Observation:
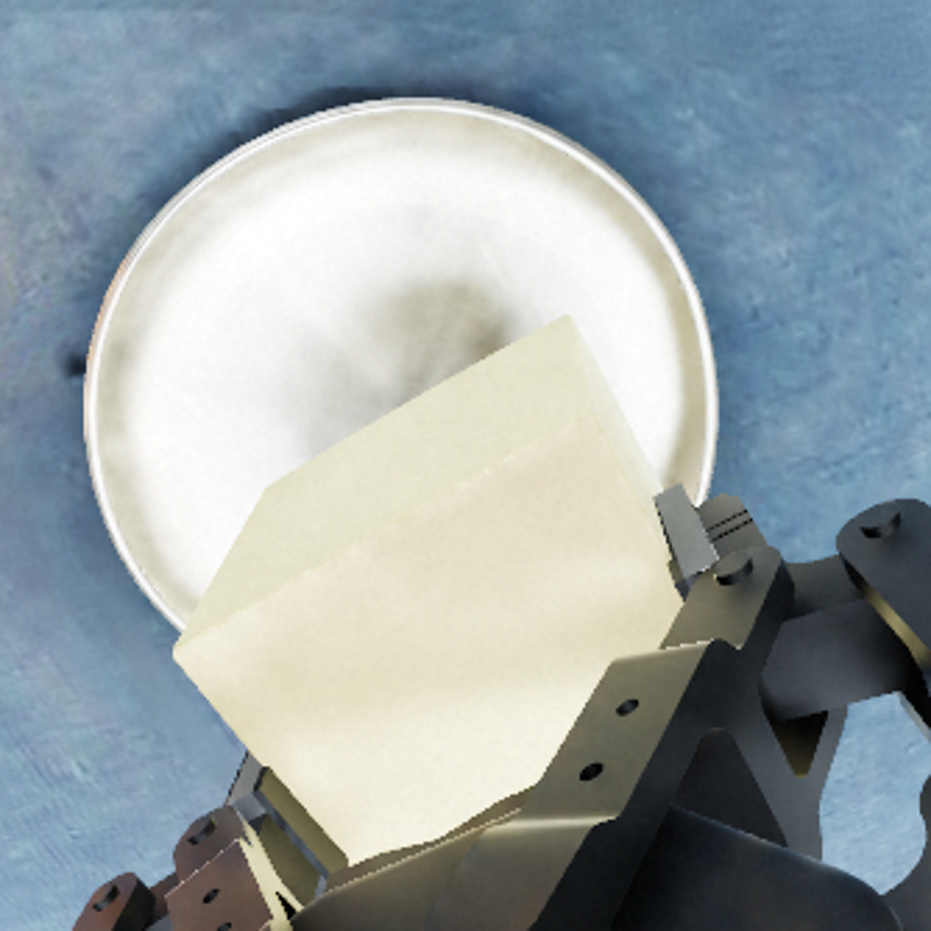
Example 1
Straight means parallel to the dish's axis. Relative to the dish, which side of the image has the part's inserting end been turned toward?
Right

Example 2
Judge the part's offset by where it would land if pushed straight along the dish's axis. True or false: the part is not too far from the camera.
False

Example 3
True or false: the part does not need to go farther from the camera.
True

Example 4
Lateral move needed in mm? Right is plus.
-16.6 mm

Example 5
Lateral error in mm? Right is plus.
16.6 mm

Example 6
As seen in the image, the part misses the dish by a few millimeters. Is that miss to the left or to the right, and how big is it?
To the right, 16.6 mm
